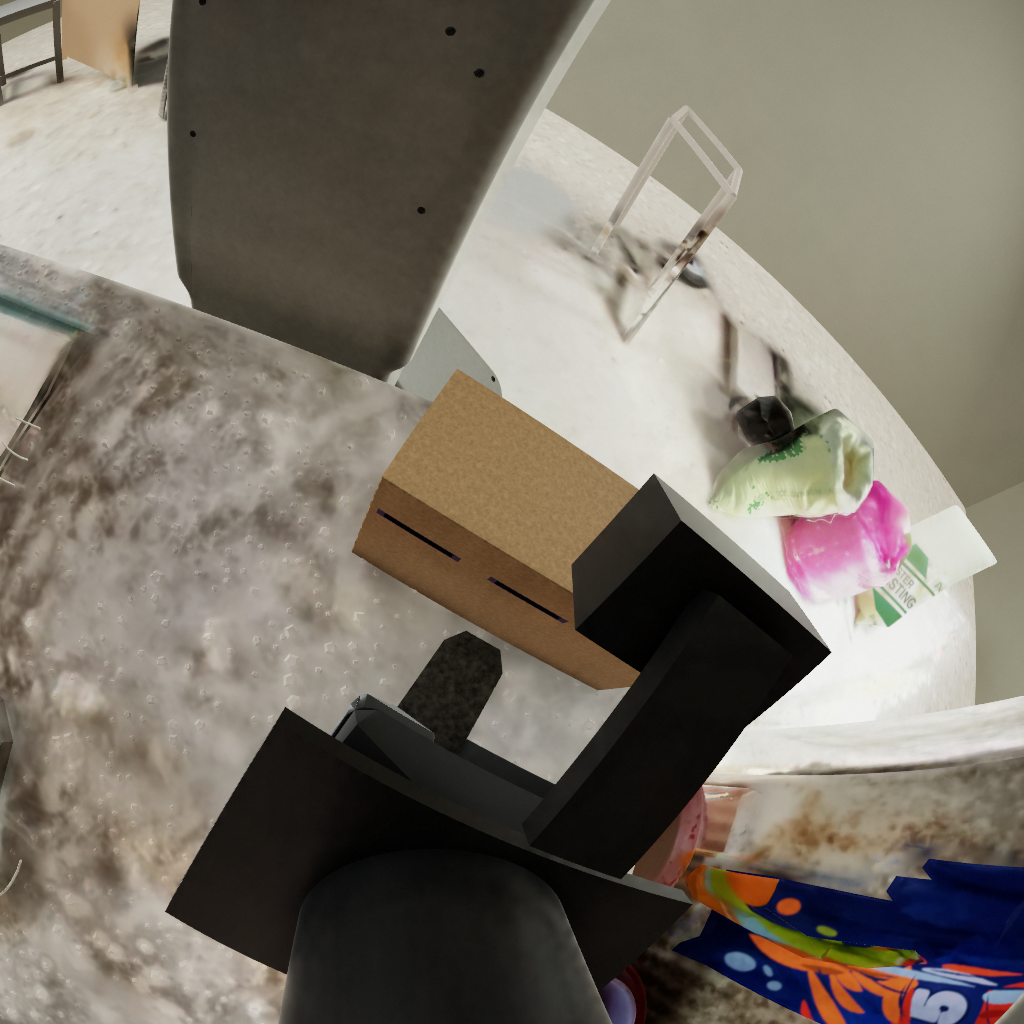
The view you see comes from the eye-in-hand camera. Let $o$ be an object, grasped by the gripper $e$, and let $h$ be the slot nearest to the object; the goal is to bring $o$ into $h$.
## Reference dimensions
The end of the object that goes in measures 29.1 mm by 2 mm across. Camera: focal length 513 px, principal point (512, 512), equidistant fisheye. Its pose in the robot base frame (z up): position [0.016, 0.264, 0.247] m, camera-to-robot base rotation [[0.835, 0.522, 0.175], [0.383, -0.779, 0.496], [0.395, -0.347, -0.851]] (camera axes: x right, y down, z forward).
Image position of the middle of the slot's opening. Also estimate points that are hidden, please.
(528, 600)
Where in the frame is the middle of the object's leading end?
(483, 640)
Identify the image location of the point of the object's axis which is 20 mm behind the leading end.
(457, 682)
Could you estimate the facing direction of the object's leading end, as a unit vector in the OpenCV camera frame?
[0.48, -0.73, 0.48]
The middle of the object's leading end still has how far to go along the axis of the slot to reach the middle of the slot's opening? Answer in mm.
20.2 mm
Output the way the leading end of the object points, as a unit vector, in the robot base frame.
[0.11, 0.99, 0.03]
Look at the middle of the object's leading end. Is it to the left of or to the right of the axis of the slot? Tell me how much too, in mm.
9.9 mm left
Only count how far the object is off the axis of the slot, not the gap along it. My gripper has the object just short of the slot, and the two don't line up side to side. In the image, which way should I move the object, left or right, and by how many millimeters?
Right, 9.9 mm
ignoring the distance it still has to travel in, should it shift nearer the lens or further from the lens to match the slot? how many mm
nearer the lens, 10.0 mm
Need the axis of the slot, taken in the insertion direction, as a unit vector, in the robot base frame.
[0.00, 1.00, 0.00]
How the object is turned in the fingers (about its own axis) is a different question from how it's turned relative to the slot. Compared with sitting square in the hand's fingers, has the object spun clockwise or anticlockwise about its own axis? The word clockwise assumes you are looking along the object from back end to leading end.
anticlockwise
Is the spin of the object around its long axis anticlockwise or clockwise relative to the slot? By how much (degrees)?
20 deg anticlockwise
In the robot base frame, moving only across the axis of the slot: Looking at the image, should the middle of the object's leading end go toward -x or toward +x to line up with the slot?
+x
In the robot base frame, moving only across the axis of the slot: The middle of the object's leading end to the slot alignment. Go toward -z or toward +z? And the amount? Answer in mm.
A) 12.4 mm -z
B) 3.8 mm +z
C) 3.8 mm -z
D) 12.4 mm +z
D
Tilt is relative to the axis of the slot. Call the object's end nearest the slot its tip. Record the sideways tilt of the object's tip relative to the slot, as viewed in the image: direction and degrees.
Right, 6°
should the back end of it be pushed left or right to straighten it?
right
